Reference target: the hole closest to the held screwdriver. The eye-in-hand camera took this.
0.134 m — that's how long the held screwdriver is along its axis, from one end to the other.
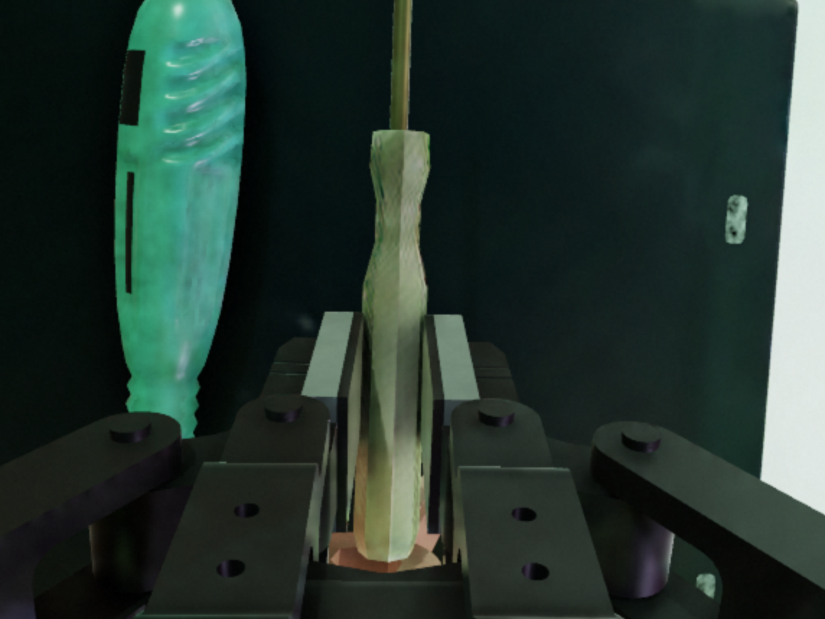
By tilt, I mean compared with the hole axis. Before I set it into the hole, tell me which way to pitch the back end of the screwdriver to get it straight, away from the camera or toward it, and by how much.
Toward the camera by 2°
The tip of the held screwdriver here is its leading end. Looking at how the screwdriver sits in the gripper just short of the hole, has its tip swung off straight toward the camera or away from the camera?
Its tip has swung 2° toward the camera.
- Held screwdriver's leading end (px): (385, 550)
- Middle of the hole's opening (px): (366, 561)
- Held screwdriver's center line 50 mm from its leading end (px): (393, 276)
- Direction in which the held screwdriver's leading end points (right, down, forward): [-0.03, 1.00, 0.06]
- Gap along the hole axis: 2.1 mm
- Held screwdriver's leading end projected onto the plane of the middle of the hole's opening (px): (384, 562)
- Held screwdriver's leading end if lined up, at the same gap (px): (367, 549)
